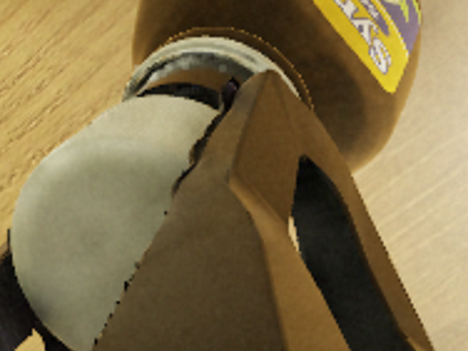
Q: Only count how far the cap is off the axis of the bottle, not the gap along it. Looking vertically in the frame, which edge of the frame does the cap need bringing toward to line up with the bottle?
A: The bottom edge
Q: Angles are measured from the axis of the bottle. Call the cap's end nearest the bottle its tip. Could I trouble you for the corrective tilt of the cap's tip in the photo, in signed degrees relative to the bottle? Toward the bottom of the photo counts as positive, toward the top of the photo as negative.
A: -4°
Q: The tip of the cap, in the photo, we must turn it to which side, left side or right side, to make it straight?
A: left
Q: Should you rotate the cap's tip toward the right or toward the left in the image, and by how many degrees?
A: Toward the left, 3°
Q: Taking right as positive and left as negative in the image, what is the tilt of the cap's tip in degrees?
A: 3°
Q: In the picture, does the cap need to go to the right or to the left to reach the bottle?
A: It needs to go to the left.
